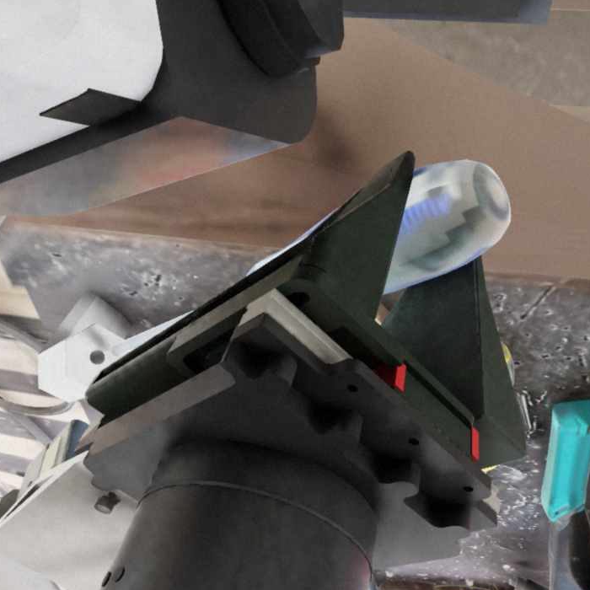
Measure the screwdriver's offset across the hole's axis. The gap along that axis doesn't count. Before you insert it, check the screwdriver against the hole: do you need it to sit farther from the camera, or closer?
Closer
